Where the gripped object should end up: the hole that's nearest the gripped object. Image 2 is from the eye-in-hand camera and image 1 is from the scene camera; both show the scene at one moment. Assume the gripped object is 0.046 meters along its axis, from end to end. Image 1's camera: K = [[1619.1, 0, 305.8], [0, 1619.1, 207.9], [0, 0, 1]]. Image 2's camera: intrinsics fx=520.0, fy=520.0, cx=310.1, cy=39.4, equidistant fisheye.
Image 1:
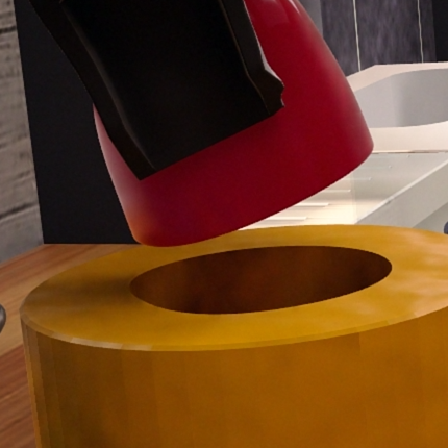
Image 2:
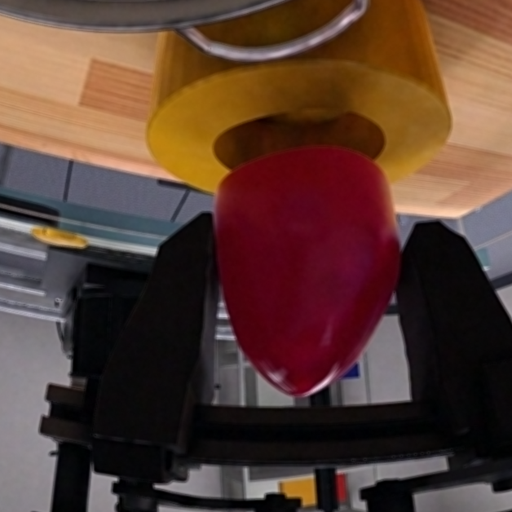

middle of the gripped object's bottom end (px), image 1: [251, 193]
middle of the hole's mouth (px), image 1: [257, 276]
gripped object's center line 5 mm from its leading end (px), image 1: [239, 165]
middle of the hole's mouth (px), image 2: [300, 151]
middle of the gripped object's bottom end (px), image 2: [304, 202]
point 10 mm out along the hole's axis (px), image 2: [302, 188]
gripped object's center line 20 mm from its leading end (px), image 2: [308, 275]
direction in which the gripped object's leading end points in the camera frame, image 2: [-0.05, -0.57, 0.82]
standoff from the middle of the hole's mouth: 14 mm
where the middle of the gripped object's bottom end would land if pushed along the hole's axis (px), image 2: [301, 152]
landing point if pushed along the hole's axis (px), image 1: [259, 276]
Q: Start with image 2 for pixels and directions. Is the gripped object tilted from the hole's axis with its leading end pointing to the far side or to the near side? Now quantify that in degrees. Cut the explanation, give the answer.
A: 17° to the far side
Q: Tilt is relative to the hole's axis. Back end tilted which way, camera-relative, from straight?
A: Toward the camera.
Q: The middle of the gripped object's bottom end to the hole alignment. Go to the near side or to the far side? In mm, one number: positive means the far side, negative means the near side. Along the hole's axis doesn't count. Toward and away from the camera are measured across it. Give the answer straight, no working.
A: 0
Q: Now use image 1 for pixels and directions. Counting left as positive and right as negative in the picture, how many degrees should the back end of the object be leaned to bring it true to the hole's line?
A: -17°
